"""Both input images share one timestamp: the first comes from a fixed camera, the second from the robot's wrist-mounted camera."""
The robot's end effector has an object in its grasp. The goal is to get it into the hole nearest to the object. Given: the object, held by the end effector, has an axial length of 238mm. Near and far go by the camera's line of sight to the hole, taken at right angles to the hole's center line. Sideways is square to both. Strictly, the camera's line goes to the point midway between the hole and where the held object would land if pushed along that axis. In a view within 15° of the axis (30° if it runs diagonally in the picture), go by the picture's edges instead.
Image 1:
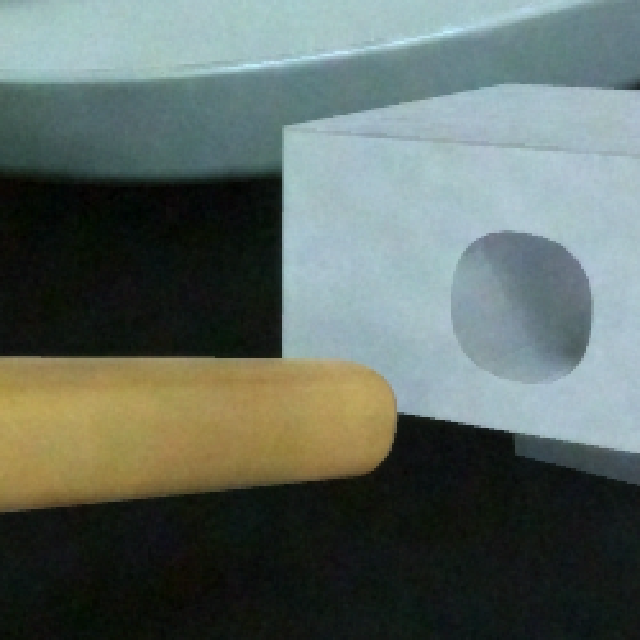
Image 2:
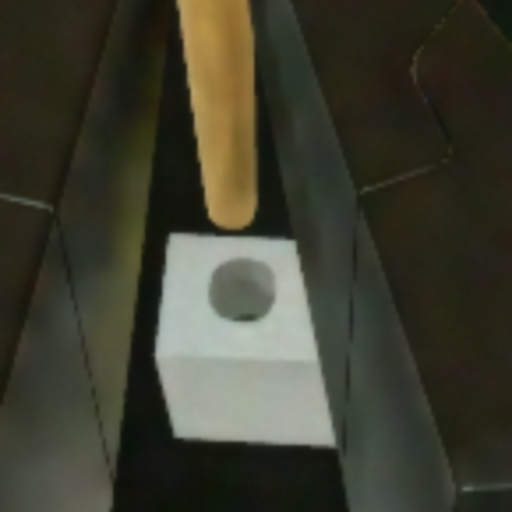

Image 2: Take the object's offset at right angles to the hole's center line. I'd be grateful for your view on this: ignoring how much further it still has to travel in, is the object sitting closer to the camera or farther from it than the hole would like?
farther
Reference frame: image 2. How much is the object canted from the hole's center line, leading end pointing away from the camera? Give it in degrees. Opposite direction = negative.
11.0
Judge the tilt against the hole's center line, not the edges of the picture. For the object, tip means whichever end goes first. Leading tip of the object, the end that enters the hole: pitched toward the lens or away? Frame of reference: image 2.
Away
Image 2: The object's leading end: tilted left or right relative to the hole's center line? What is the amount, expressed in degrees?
left, 0.8°
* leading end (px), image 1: [355, 416]
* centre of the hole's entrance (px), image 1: [519, 307]
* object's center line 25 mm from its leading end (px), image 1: [87, 429]
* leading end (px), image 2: [232, 208]
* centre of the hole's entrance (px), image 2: [242, 289]
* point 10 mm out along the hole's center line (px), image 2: [239, 262]
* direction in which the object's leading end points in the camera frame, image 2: [-0.03, 0.36, 0.93]
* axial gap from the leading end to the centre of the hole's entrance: 23.3 mm
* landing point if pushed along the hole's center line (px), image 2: [240, 274]
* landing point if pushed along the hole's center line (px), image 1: [526, 344]
